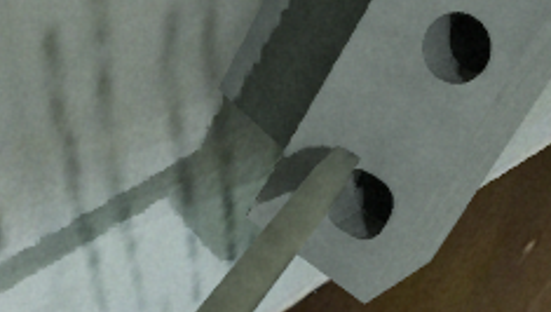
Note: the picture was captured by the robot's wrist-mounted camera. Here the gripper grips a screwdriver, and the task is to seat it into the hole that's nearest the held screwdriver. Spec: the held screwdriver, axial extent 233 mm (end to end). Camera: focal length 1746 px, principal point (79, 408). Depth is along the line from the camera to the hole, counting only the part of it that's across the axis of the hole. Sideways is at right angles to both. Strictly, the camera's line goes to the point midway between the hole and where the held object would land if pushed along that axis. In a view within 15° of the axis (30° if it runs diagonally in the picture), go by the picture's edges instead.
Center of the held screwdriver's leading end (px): (349, 153)
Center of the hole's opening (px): (359, 204)
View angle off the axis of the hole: 24.2°
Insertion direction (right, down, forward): [0.50, -0.29, 0.82]
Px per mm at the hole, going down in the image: 6.2
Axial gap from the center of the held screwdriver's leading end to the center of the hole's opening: 0.004 m
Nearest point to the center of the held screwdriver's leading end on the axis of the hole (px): (349, 209)
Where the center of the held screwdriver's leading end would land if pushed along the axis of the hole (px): (360, 148)
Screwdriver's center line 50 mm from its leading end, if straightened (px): (209, 217)

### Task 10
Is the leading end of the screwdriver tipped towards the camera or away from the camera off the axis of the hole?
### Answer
Away

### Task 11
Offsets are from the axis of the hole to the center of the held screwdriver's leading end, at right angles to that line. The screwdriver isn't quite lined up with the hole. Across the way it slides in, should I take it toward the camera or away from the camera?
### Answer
away

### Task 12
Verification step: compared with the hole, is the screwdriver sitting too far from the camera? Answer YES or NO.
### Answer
NO

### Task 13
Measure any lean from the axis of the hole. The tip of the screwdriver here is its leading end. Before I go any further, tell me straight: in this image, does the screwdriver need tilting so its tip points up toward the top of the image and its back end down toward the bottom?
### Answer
No
